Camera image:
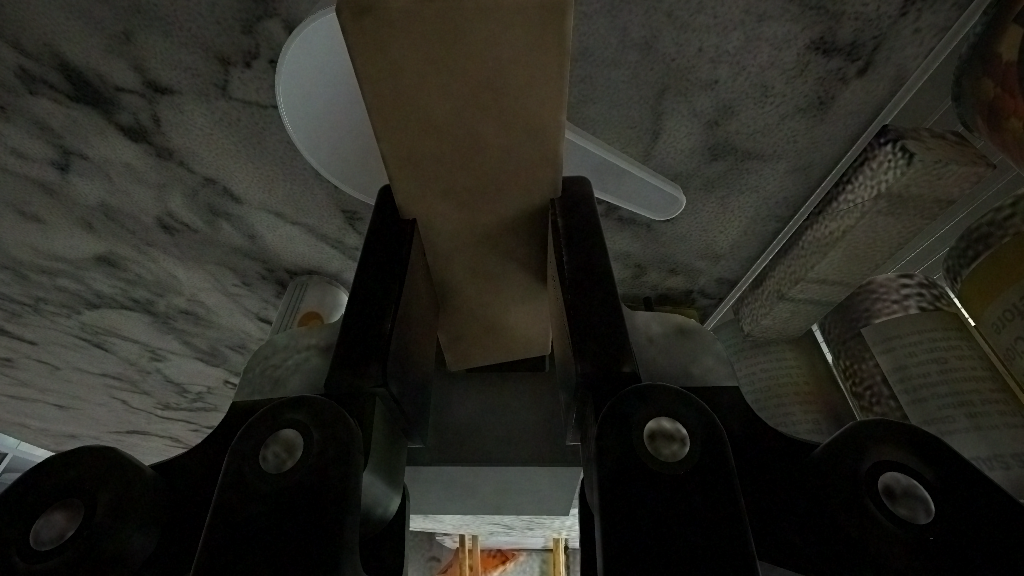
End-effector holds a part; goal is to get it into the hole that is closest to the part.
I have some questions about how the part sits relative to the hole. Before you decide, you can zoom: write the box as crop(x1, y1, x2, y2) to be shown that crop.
crop(260, 0, 770, 510)
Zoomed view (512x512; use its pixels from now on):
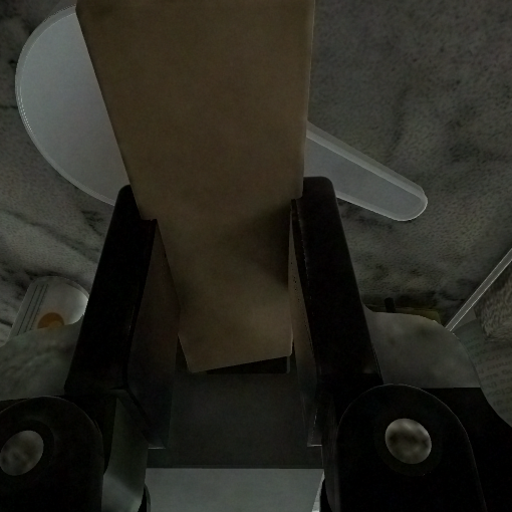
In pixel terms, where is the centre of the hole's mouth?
(238, 346)
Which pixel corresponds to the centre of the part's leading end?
(237, 340)
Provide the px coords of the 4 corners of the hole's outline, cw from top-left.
(192, 321), (288, 320), (290, 373), (186, 374)
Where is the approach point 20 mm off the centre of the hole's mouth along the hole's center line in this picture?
(232, 300)
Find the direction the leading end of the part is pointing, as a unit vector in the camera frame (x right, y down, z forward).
[0.04, 0.62, 0.78]
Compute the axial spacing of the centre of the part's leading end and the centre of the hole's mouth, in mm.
5.7
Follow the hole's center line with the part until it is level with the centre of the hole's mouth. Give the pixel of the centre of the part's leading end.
(238, 351)
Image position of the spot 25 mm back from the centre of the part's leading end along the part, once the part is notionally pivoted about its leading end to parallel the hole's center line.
(227, 275)
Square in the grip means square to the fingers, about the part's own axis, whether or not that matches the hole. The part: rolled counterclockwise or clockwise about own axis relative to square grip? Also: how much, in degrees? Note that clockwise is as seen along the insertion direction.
8° counterclockwise
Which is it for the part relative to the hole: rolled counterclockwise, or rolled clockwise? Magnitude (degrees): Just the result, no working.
11° counterclockwise
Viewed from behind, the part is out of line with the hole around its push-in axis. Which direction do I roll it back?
Clockwise
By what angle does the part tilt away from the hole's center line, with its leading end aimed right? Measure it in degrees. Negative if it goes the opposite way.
-1
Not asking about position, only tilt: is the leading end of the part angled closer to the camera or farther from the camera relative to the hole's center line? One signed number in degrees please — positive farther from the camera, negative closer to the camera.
-1
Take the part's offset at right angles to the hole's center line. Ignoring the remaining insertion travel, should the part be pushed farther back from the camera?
Yes.
